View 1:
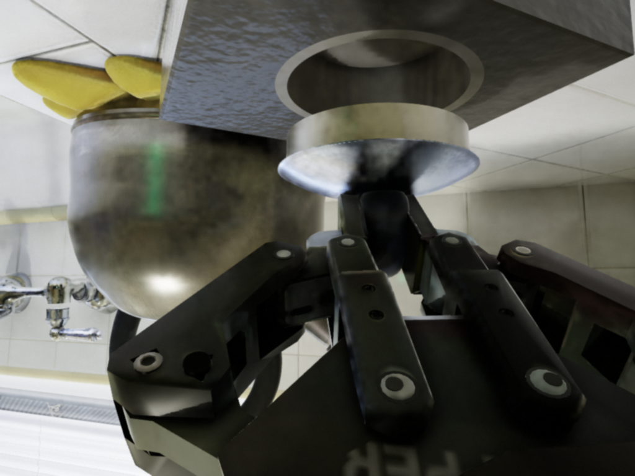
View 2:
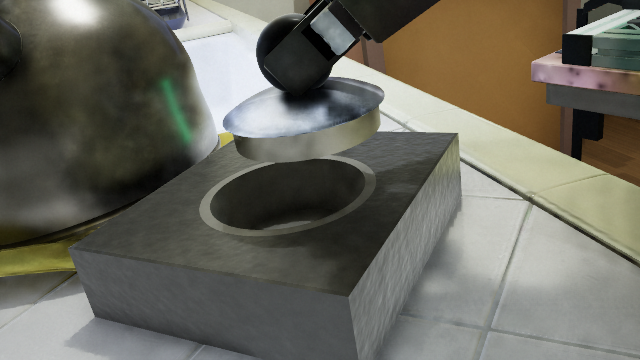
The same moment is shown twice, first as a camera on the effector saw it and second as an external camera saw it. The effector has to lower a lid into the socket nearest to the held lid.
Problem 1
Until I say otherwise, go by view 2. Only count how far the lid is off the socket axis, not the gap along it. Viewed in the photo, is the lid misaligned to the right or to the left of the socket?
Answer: Right
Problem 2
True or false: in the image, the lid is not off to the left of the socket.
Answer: True
